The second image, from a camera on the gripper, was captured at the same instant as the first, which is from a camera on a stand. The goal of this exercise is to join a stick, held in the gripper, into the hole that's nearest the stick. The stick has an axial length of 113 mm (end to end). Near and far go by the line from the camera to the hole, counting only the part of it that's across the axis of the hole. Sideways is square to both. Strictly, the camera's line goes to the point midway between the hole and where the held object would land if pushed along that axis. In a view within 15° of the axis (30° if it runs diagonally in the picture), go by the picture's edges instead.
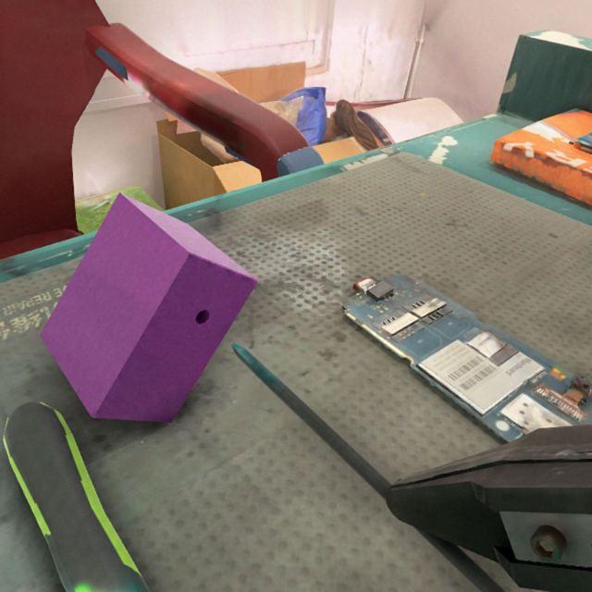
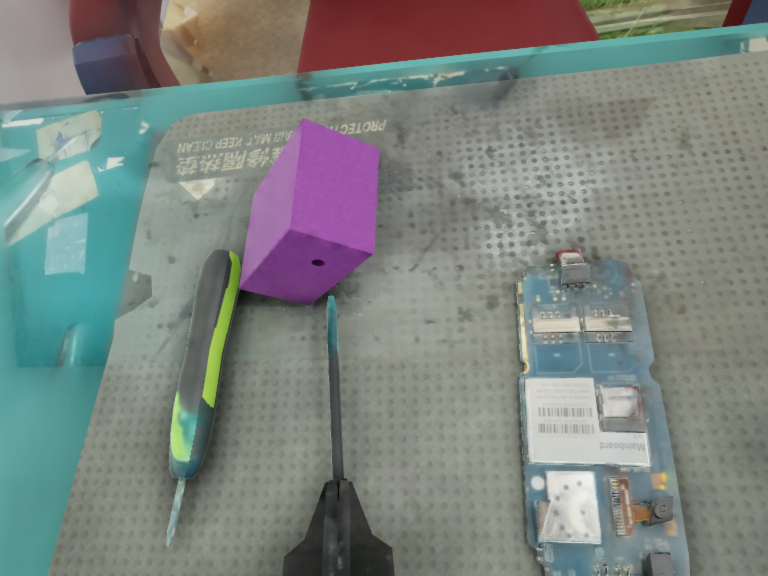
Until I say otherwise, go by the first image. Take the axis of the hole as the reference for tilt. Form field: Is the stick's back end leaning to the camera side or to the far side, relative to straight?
The back end leans 8° to the far side.
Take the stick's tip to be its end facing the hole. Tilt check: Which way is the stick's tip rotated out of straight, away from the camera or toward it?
The tip is rotated 8° toward the camera.
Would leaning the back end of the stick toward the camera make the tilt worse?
No
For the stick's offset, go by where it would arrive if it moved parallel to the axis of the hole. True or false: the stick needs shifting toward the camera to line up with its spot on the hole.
True
